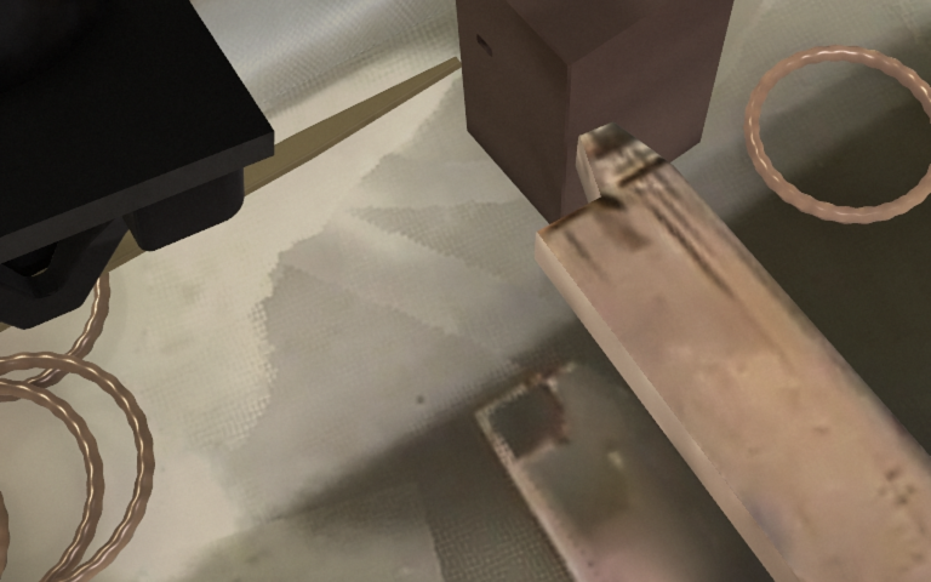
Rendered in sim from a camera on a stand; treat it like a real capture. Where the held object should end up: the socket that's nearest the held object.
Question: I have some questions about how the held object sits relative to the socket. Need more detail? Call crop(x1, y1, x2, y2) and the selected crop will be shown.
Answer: crop(360, 0, 570, 210)
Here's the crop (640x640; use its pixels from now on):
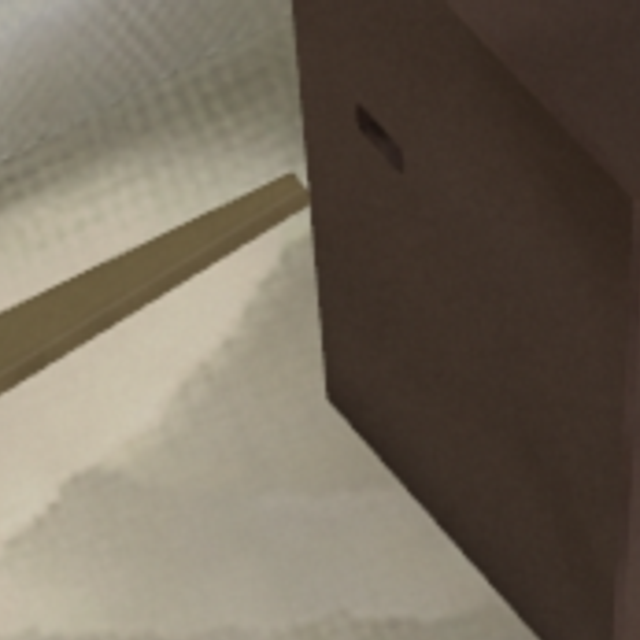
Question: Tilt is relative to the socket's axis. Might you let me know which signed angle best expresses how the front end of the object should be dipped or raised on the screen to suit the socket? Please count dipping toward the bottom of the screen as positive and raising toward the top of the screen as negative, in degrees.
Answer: -4°
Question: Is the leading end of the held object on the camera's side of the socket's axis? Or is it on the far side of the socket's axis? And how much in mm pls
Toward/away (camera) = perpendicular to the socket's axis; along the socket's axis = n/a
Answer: Camera's side, 5 mm
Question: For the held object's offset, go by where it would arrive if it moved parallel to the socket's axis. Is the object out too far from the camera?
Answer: No
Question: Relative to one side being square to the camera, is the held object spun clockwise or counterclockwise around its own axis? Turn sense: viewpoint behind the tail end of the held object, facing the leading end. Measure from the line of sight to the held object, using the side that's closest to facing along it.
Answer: Counterclockwise
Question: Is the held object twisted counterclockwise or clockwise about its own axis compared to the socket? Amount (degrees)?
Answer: Counterclockwise, 1 degree
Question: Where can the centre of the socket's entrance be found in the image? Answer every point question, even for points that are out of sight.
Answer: [380, 139]
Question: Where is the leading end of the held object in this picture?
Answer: [301, 187]
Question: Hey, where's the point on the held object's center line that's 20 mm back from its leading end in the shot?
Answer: [80, 309]
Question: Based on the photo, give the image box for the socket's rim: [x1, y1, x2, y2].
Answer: [356, 104, 404, 174]
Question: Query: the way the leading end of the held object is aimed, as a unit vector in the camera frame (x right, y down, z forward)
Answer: [0.85, -0.50, 0.19]
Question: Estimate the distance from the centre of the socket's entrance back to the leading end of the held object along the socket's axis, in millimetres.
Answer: 9 mm
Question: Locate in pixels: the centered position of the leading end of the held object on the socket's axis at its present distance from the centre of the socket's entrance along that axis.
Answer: [287, 198]
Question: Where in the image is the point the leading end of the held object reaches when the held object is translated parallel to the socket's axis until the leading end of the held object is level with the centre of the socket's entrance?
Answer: [396, 127]
